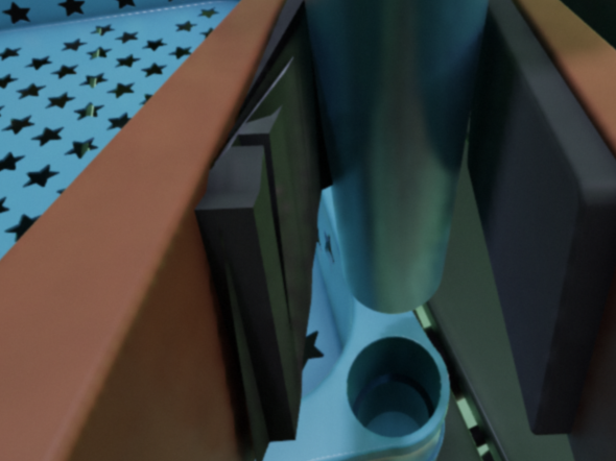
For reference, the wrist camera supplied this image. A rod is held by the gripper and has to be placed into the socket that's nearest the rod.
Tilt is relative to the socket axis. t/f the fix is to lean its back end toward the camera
false
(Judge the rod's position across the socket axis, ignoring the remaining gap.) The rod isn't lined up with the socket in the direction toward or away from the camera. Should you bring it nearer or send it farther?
Nearer
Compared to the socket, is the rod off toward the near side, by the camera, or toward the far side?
Toward the far side, 4.7 mm.
